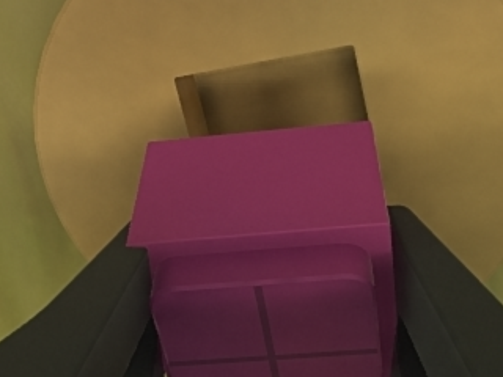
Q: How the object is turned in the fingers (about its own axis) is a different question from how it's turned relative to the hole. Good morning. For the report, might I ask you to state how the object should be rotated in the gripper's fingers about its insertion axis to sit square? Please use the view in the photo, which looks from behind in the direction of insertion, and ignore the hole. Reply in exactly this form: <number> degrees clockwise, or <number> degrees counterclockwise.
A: 7 degrees clockwise

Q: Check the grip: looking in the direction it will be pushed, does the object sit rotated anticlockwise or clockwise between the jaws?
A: It sits rotated anticlockwise between the jaws.

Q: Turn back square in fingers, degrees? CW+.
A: +7°

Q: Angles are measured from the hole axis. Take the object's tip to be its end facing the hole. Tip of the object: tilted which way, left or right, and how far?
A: 6° to the left

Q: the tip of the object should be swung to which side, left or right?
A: right

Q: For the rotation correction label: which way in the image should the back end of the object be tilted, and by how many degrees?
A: Left, 6°

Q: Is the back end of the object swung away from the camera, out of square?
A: Yes

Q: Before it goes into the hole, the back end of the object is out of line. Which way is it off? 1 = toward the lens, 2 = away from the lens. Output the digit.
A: 2

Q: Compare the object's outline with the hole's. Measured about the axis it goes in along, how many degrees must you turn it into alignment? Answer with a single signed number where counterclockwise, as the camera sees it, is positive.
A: +6 degrees

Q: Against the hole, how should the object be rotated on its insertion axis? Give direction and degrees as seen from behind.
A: Anticlockwise 6°

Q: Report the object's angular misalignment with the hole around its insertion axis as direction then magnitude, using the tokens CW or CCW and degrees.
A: CW 6
